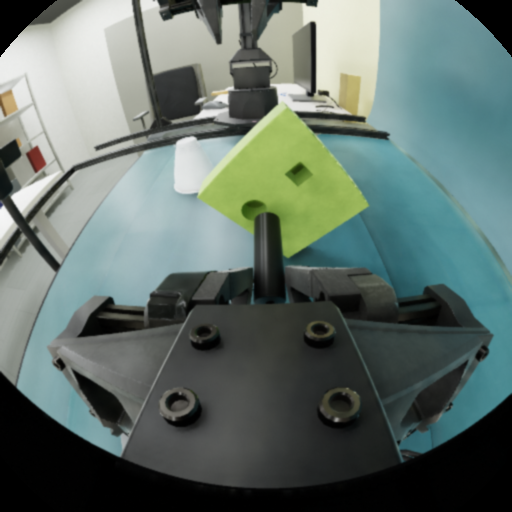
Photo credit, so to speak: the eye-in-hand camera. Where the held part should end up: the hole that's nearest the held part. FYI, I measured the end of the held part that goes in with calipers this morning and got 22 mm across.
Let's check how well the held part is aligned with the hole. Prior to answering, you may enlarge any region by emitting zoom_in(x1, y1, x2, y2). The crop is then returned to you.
zoom_in(180, 140, 340, 300)
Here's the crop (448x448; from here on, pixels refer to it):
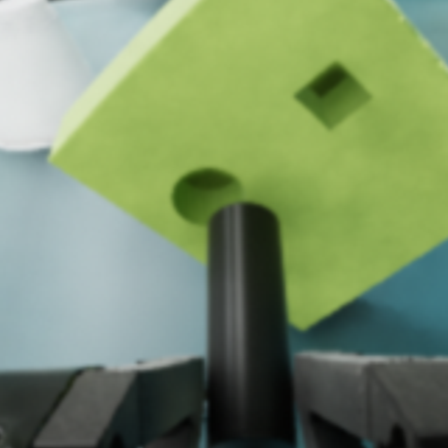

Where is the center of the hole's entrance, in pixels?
[208, 198]

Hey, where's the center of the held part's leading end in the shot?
[243, 226]

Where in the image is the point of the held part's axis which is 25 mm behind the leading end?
[246, 293]

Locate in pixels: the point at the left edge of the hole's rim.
[171, 199]

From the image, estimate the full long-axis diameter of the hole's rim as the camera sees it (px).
74

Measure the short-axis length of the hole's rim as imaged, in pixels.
58

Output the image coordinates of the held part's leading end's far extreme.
[243, 249]

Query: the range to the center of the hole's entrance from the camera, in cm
19.7 cm

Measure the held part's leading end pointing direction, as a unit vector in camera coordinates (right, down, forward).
[0.00, -0.84, 0.55]

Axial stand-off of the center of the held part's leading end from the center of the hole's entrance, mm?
12 mm

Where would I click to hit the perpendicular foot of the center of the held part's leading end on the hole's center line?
[208, 223]

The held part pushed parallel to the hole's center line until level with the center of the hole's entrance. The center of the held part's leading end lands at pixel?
[242, 201]

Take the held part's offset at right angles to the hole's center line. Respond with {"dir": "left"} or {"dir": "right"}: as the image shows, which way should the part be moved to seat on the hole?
{"dir": "left"}

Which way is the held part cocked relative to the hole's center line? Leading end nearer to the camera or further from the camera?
nearer

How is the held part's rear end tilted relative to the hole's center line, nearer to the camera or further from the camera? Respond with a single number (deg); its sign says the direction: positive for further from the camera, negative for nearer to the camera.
7.8
